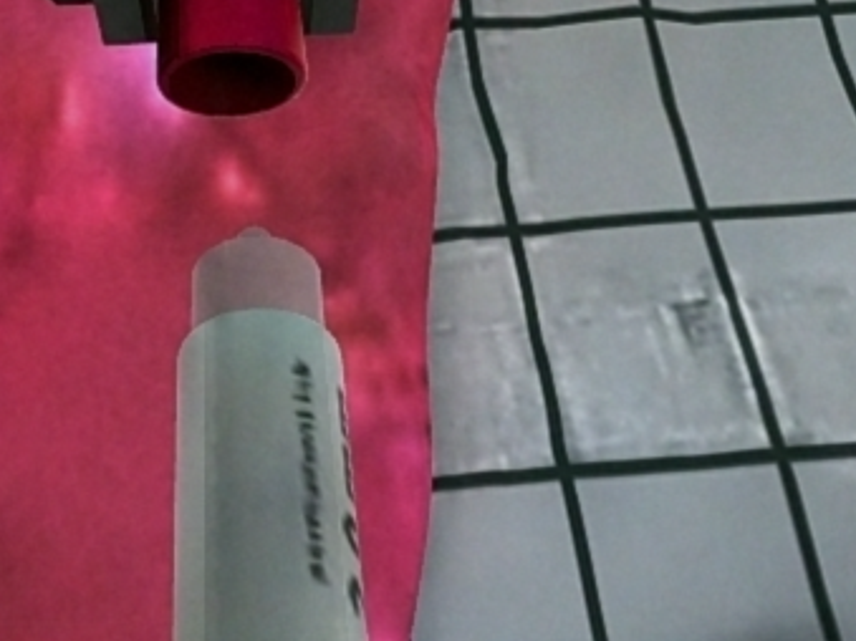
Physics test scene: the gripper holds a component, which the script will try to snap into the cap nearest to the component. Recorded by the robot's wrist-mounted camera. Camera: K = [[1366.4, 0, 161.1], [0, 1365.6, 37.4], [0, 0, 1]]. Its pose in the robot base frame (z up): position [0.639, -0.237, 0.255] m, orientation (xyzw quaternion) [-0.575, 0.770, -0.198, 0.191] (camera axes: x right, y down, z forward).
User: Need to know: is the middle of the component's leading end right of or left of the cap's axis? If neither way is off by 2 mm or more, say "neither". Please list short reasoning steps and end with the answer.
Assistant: Leading end at [254, 230], cap at [231, 84]
Gap along the axis ≈ 17.7 mm
Pushed straight in, it lands at [245, 79]
Its miss has a component of 14.2 px right
Scale that way ≈ 9.26 px/mm
Offset = 14.2 / 9.26 = 1.5 mm
Final answer: neither
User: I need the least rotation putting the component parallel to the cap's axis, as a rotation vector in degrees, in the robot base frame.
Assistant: [-4, -17, 1]
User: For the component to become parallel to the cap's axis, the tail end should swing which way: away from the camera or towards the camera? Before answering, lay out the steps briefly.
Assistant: If it were straight, the component would be seen about 67° from end-on
It's seen about 49° from end-on
Its tail end leans 67 - 49 = 18° towards the camera, so its leading end points away from the camera
Final answer: away
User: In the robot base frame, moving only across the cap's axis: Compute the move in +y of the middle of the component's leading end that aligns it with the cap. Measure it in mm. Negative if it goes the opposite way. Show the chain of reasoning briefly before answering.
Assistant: Move right ≈ -1.5 mm, along [-0.25, -0.97, 0.01]
Move away from the camera ≈ 0.9 mm, along [0.00, -0.01, -1.00]
y: -1.5 × -0.97 + 0.9 × -0.01 = 1.4 mm
Final answer: 1.4
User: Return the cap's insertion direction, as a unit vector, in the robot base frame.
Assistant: [0.97, -0.25, 0.00]
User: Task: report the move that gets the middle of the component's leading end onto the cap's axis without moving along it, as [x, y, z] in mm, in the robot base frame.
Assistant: [0.4, 1.5, -0.9]
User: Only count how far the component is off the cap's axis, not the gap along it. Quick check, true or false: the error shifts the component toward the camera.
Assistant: True
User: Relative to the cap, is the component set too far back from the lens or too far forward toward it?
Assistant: Too far forward toward the lens, 0.9 mm.
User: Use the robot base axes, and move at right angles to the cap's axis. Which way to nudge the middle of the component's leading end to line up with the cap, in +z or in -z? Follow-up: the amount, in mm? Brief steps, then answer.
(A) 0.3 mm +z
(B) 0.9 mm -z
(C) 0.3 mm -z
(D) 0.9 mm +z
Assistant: Move right ≈ -1.5 mm, along [-0.25, -0.97, 0.01]
Move away from the camera ≈ 0.9 mm, along [0.00, -0.01, -1.00]
z: -1.5 × 0.01 + 0.9 × -1.0 = -0.9 mm
Final answer: B
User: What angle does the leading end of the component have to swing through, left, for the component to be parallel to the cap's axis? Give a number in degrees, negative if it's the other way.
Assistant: 1
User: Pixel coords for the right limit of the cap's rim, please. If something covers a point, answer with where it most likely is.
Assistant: [296, 80]
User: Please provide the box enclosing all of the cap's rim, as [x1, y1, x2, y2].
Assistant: [168, 51, 296, 114]
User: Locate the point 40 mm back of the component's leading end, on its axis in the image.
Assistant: [269, 616]
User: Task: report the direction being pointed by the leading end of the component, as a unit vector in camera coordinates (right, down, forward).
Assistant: [0.02, -0.65, 0.76]
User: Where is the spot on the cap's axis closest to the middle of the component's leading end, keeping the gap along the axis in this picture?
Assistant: [239, 235]
